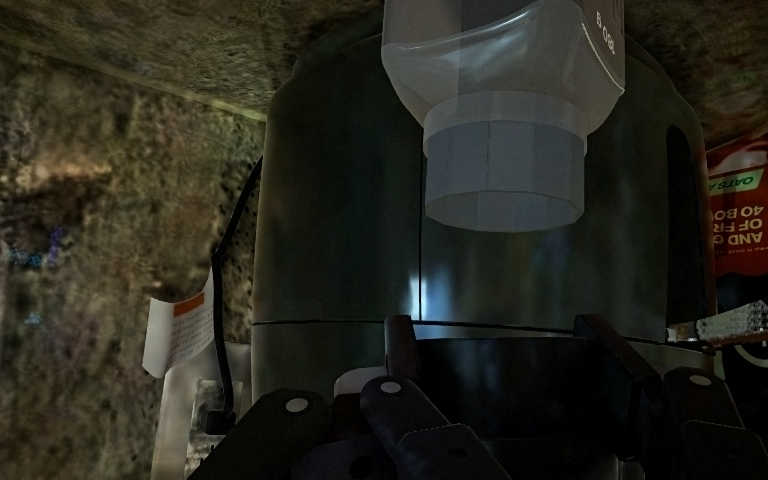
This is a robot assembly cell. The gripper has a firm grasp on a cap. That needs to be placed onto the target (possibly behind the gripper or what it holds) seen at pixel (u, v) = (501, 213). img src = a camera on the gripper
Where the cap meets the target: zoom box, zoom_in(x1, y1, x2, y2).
zoom_in(330, 50, 760, 480)
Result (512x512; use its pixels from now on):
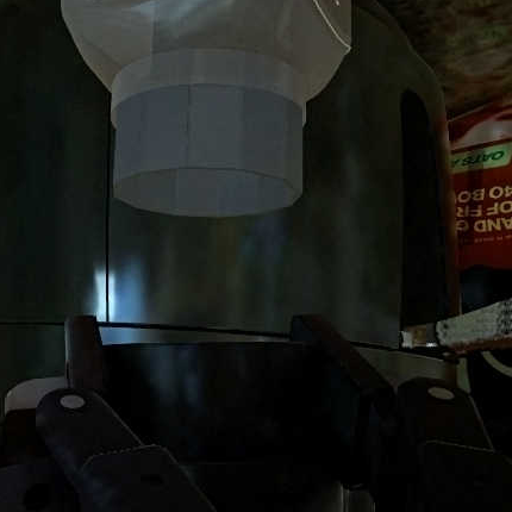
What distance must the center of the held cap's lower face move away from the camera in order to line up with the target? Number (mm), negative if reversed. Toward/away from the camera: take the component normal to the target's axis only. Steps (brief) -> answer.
Leading end at (199, 344), target at (203, 195)
Gap along the axis ≈ 32.0 mm
Pushed straight on, it lands at (204, 204)
Its miss has a component of 9.2 px farther from the camera
Scale that way ≈ 1.16 px/mm
Offset = 9.2 / 1.16 = 7.9 mm
Final answer: -7.9
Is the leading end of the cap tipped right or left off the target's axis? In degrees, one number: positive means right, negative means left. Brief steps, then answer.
Leading end at (199, 344)
30 mm back along its center line: (207, 487)
If it were straight, that would be at (195, 487)
The difference has a component of 12.3 px right
At about 4.82 px/mm, that's 12.3 / 4.82 = 2.6 mm
Its back end leans asin(2.6 / 30) = 5° that way, so its leading end points left
Final answer: -5
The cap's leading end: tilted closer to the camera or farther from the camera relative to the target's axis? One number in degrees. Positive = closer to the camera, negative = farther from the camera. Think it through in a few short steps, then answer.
If it were straight, the cap would be seen about 86° from end-on
It's seen about 88° from end-on
Its back end leans 88 - 86 = 2° farther from the camera, so its leading end points closer to the camera
Final answer: 2
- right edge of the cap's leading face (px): (310, 341)
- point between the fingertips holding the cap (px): (192, 348)
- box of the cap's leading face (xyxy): [94, 338, 309, 348]
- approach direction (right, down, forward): [0.07, -0.97, 0.22]
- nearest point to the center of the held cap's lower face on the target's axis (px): (199, 341)
